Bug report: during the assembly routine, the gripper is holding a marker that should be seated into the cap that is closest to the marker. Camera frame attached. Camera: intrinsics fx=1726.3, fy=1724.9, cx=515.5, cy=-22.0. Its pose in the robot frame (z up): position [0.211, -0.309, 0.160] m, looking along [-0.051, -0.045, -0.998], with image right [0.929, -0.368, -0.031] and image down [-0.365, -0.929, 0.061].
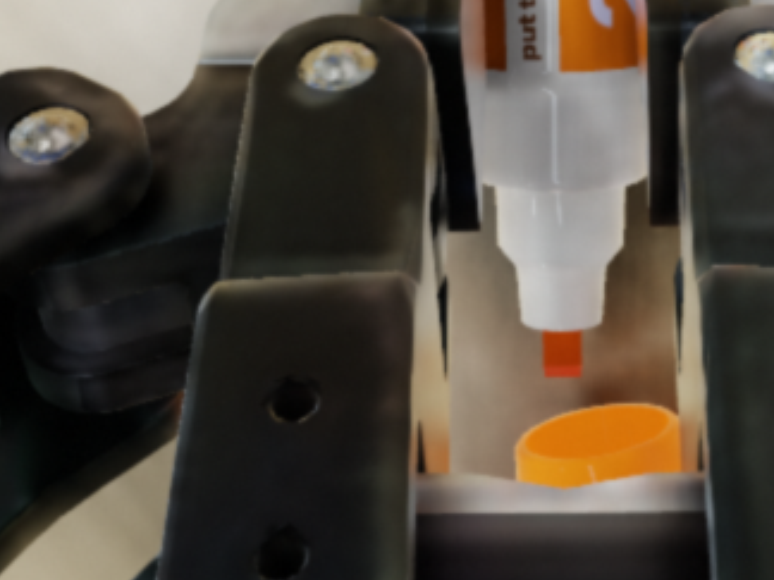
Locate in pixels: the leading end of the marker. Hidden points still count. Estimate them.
(562, 382)
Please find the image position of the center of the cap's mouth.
(597, 431)
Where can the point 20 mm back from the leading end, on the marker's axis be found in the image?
(559, 164)
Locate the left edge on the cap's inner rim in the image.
(525, 444)
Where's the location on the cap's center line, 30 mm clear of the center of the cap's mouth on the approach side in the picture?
(538, 101)
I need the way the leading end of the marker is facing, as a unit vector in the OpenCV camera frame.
[0.01, 1.00, 0.07]
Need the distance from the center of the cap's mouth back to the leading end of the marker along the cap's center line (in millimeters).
4.0
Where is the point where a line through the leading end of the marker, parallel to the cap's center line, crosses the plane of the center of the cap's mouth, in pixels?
(569, 424)
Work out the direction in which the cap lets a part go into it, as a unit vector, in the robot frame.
[-0.20, -0.98, 0.00]
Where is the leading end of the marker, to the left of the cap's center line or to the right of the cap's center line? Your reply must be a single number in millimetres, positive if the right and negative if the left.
-2.3
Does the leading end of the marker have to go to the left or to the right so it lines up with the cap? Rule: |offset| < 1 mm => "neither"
right
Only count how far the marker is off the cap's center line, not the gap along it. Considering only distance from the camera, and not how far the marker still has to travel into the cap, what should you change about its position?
Move it closer to the camera
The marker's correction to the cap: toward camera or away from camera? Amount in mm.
Toward camera, 3.3 mm.
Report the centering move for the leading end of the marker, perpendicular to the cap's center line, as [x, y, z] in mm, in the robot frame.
[2.4, -0.5, 3.2]
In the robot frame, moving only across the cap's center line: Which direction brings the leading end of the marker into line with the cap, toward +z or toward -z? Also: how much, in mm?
3.2 mm +z
